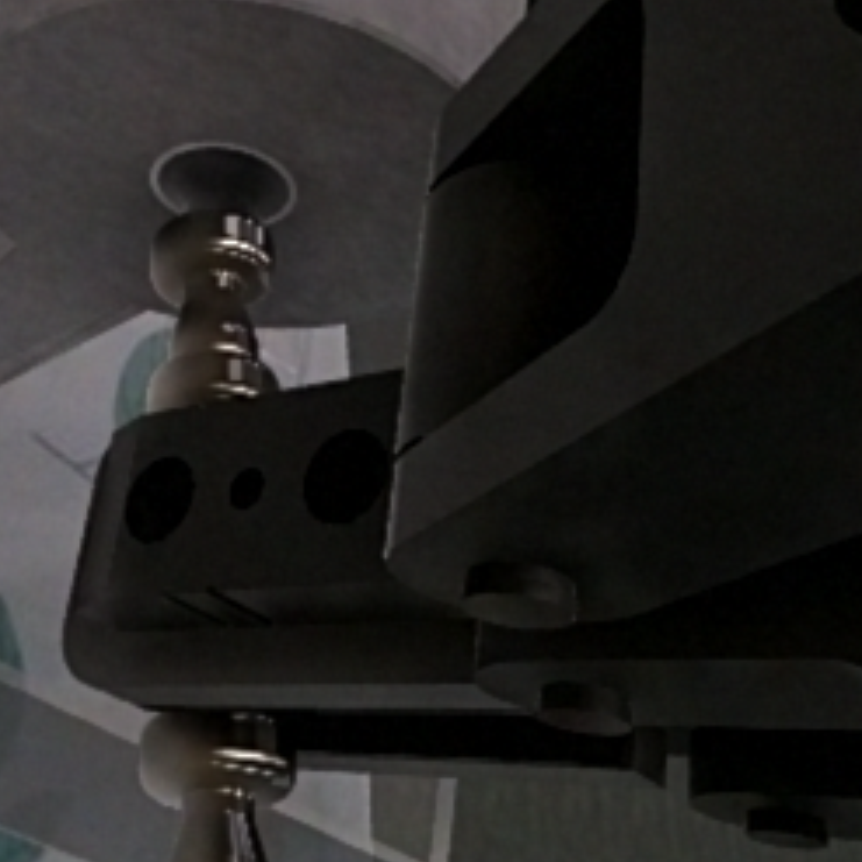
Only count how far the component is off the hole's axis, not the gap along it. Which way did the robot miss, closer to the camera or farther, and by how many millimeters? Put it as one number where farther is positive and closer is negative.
+4.2 mm

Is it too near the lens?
No

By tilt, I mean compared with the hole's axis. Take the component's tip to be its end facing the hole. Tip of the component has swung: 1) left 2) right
1

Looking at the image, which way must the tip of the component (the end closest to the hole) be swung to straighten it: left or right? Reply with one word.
right

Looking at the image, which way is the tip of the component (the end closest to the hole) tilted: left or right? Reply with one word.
left

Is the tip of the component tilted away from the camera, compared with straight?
Yes

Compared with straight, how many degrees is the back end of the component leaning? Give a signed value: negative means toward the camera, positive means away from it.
-5.0°

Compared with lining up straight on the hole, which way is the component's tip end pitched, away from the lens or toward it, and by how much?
Away from the lens, 5.0°
